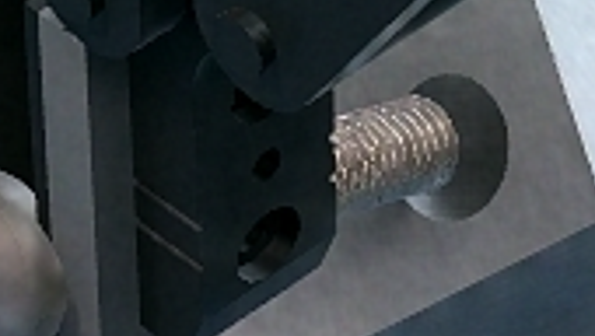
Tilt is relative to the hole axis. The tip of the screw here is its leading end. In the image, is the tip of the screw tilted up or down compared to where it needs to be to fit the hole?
up
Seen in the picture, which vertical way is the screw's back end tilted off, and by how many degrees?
Down, 12°
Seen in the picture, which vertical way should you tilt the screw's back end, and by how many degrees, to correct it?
Up, 12°
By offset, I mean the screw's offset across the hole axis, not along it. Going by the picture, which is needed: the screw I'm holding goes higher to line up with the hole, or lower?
lower
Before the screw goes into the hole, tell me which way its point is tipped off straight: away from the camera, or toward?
Toward
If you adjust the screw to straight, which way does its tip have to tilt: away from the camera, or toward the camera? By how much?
Away from the camera, 7 degrees
